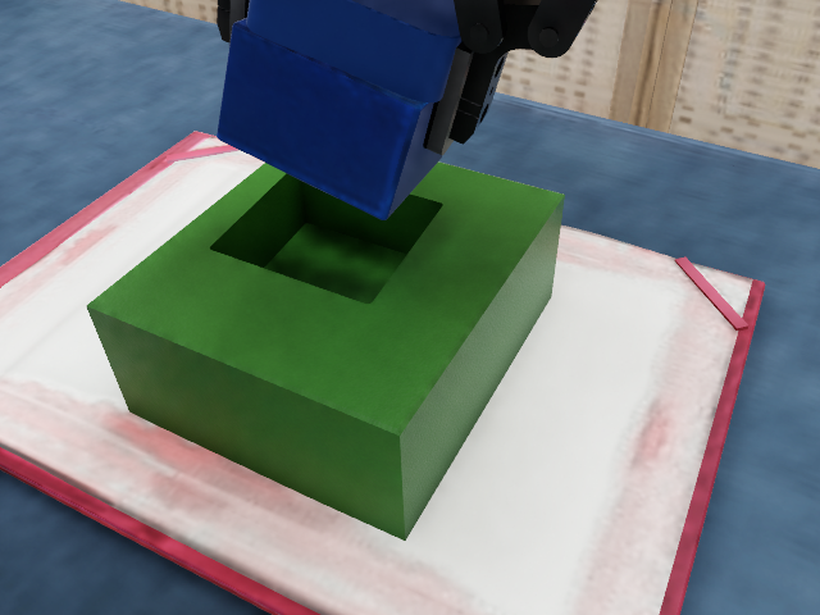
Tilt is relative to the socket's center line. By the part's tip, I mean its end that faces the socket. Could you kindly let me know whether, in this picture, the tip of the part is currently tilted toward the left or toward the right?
The tip is tilted toward the left.
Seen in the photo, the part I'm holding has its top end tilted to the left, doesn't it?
No
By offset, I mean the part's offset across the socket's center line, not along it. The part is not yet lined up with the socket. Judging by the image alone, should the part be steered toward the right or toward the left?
Toward the left
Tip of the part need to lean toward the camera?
No
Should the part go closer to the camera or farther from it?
Closer
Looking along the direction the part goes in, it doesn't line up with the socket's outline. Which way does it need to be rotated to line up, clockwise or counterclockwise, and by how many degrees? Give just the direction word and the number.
clockwise 3
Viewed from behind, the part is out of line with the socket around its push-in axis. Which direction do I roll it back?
Clockwise
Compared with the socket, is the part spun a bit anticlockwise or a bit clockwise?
anticlockwise
